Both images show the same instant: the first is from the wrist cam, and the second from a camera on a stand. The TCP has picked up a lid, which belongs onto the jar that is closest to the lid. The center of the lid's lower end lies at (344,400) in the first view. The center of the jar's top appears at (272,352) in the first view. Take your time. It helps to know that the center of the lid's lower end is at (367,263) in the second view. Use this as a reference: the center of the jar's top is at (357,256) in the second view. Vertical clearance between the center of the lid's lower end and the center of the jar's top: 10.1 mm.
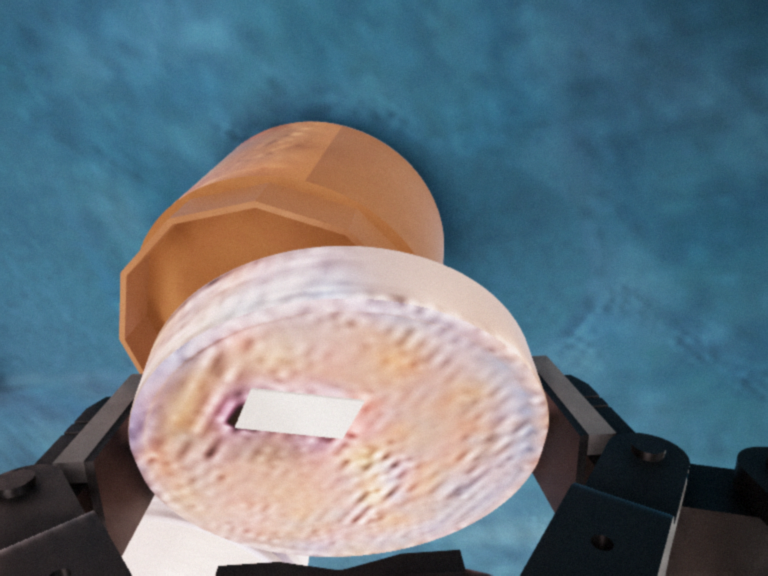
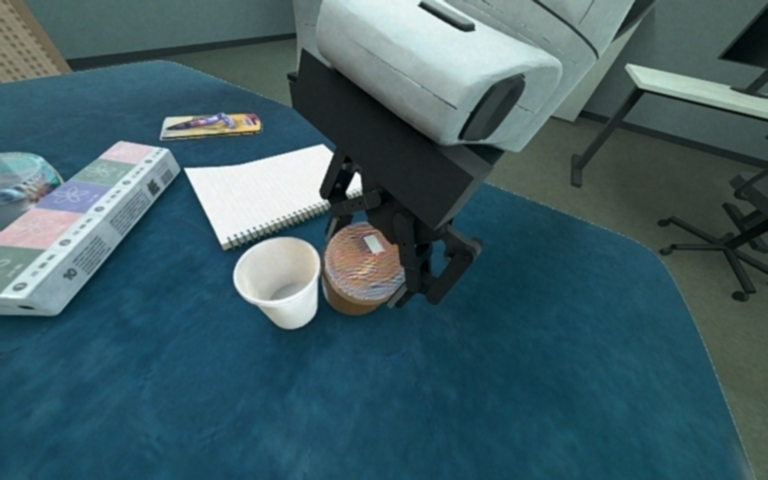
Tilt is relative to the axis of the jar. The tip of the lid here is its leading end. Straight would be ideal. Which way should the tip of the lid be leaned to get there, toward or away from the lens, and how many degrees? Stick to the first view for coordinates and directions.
Away from the lens, 3°
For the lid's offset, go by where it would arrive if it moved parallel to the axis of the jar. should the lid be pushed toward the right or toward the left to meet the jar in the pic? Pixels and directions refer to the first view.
toward the left
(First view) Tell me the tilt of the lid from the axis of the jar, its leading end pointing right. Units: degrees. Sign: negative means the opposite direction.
-12
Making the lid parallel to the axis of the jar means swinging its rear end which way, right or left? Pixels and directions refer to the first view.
left
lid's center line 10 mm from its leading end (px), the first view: (344,437)
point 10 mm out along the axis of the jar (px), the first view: (259,379)
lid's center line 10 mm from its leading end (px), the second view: (368,259)
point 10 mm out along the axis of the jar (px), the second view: (357,250)
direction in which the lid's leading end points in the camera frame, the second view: [-0.16, 0.49, 0.86]
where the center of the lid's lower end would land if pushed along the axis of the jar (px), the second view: (366,269)
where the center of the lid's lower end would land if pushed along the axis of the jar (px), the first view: (351,371)
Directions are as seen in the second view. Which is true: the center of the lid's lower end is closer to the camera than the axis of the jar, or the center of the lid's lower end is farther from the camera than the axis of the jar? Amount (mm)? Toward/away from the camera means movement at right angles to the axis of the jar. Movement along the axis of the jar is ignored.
16.0 mm closer
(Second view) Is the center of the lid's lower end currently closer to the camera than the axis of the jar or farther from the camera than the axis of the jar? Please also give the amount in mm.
16.0 mm closer
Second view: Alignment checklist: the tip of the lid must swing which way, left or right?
right
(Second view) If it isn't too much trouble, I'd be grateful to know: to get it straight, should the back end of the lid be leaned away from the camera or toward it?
Away
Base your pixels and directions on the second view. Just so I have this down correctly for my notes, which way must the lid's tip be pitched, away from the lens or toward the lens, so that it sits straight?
Toward
